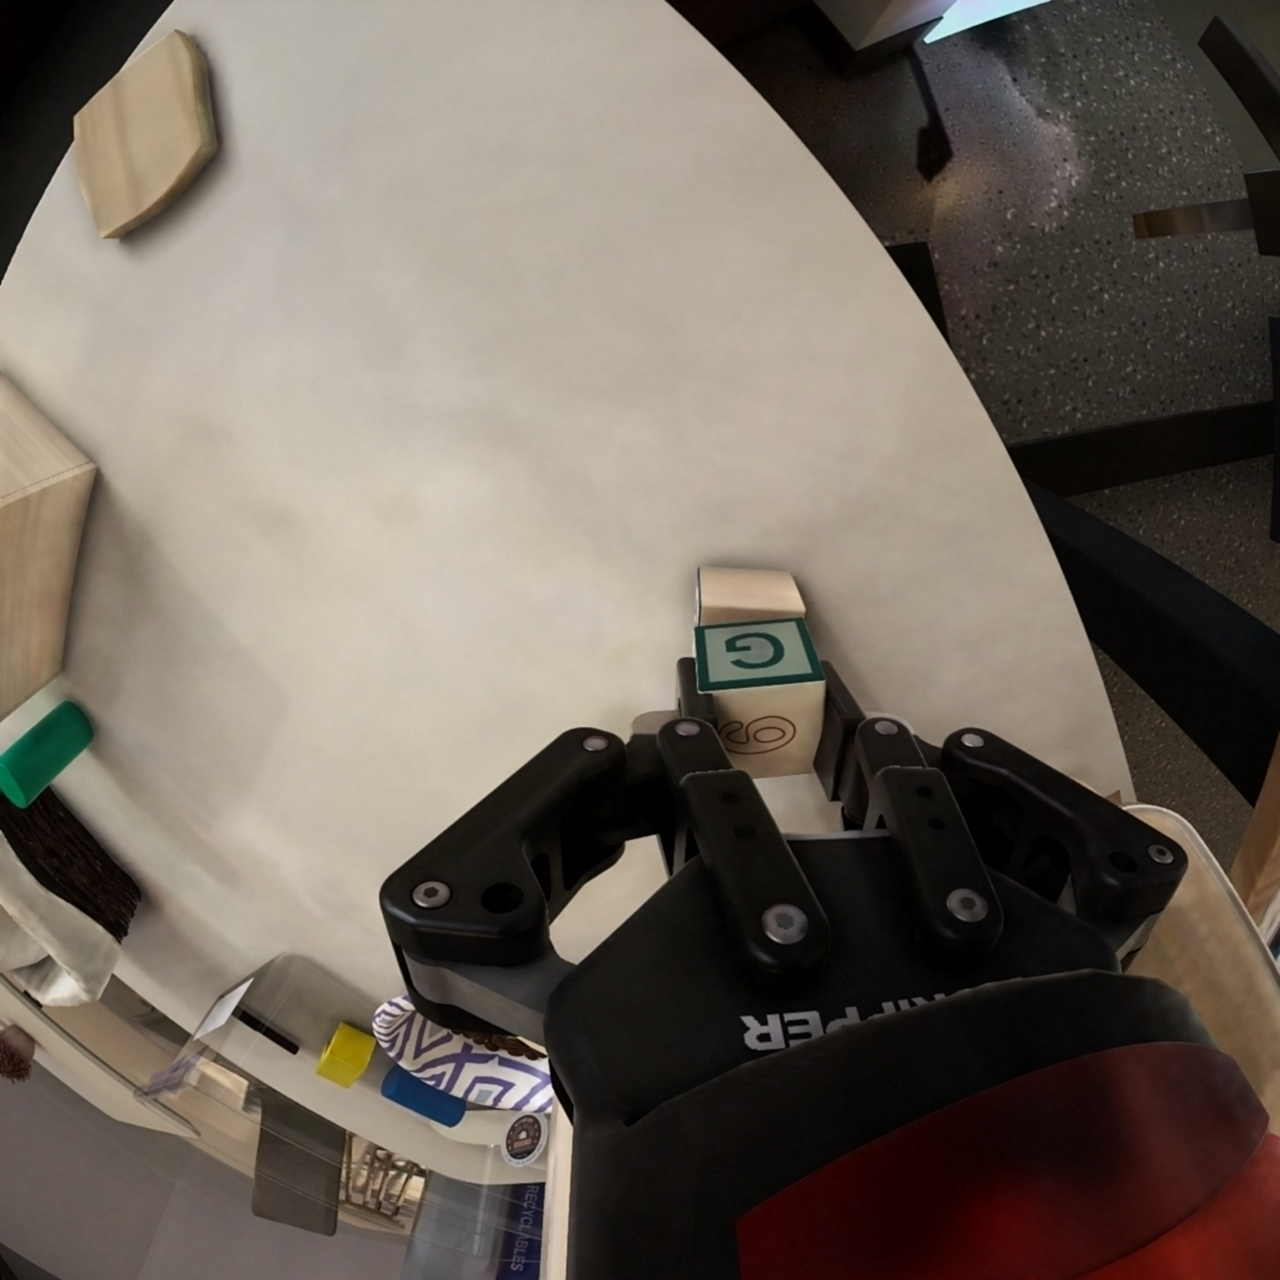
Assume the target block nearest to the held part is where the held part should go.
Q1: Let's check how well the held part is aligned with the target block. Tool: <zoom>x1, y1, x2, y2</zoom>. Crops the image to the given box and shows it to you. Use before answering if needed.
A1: <zoom>670, 580, 880, 790</zoom>
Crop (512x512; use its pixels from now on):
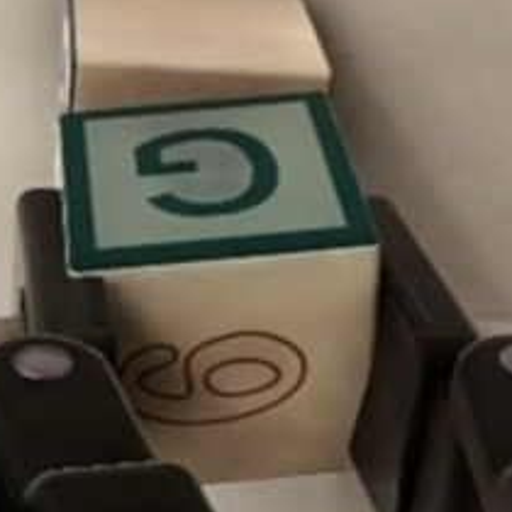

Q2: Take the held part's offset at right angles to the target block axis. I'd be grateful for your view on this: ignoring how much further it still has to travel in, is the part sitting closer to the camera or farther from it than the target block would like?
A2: farther

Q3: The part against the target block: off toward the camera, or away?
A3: away

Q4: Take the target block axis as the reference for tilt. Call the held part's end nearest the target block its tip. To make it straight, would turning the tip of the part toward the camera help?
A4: No

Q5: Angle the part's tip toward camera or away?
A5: away

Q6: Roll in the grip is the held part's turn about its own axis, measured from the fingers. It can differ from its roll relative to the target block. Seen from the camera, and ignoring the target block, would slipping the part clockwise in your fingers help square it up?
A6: Yes

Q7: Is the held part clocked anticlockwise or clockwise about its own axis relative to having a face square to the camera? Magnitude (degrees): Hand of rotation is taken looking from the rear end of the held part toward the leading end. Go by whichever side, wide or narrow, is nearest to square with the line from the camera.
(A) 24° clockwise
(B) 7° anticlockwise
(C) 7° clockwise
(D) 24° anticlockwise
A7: C

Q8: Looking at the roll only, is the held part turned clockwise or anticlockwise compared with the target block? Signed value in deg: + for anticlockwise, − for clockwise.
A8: 8

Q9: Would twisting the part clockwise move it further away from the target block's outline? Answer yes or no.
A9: No

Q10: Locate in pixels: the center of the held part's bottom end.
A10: (196, 211)

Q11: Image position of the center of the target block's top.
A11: (191, 184)

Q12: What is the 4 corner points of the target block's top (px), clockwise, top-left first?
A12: (70, 57), (337, 72), (301, 300), (53, 288)

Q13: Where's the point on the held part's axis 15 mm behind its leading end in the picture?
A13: (211, 288)

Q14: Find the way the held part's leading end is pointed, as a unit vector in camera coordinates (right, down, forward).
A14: [0.03, -0.52, 0.86]

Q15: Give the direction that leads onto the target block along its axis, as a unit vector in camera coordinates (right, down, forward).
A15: [0.06, -0.45, 0.89]

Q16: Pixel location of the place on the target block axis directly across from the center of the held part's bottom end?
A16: (194, 196)

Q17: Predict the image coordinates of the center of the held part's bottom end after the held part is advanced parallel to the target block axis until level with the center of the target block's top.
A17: (194, 199)
